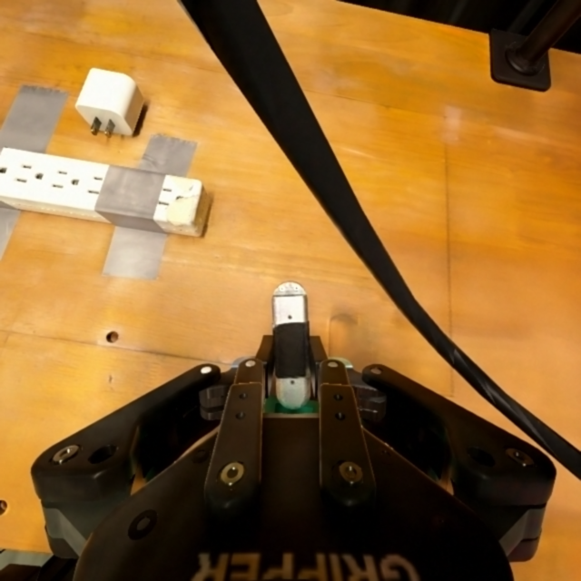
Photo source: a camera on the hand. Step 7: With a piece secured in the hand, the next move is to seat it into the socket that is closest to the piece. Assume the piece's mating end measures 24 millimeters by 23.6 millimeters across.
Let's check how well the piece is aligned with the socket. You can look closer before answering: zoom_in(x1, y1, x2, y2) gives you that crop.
zoom_in(160, 280, 410, 530)
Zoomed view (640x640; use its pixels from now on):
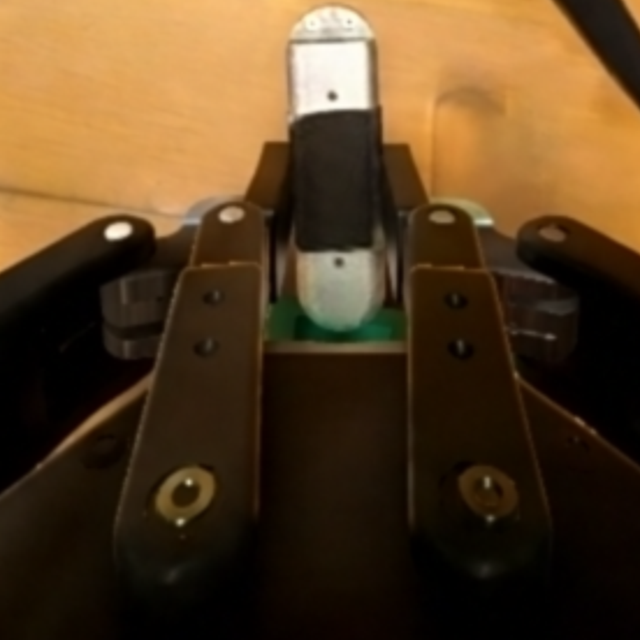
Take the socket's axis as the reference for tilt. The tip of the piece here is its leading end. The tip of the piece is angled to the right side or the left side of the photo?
It is angled to the right side.
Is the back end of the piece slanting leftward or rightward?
It slants leftward.
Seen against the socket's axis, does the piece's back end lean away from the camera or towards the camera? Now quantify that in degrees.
10° away
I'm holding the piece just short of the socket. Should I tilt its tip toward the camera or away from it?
Away from the camera.
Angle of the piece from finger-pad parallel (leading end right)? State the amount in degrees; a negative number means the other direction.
2
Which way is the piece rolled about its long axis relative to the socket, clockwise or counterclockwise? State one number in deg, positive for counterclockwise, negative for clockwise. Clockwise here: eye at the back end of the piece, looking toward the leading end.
-1
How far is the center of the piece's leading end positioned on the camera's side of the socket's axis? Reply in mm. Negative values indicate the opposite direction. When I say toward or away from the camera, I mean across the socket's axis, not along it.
-14.7
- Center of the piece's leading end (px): (342, 308)
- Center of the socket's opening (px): (344, 366)
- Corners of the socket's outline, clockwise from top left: (295, 314), (393, 328), (403, 427), (286, 411)
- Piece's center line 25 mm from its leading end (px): (339, 226)
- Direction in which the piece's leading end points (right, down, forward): [0.04, 0.99, 0.14]
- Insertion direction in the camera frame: [-0.17, 0.92, 0.35]
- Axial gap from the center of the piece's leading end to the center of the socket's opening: 3.7 mm
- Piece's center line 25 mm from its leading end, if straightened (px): (358, 239)
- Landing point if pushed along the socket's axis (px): (340, 318)
